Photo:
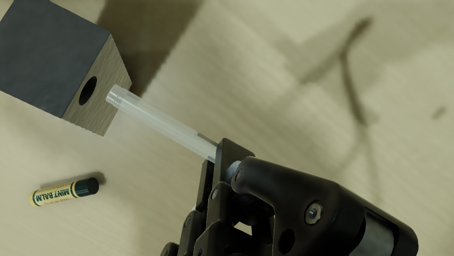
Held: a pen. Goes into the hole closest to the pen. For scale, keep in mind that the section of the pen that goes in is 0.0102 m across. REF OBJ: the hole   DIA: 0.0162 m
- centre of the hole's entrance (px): [88, 90]
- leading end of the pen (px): [110, 92]
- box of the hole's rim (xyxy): [78, 76, 96, 105]
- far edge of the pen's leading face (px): [111, 92]
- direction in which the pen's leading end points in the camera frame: [-0.82, -0.50, -0.26]
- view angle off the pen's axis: 84°
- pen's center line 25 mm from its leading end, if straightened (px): [156, 114]
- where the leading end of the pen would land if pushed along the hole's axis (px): [90, 82]
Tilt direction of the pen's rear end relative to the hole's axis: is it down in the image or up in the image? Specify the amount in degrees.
5° down
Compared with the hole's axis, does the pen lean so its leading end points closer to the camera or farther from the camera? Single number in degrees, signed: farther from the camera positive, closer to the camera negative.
-9
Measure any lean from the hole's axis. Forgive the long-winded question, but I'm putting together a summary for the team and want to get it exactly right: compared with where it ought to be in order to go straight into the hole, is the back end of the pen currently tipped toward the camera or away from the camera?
Away
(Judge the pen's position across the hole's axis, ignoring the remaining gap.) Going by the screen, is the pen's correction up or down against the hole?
The correction is down on the screen.
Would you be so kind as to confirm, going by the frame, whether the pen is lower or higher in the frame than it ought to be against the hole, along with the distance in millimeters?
Higher, 4 mm
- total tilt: 10°
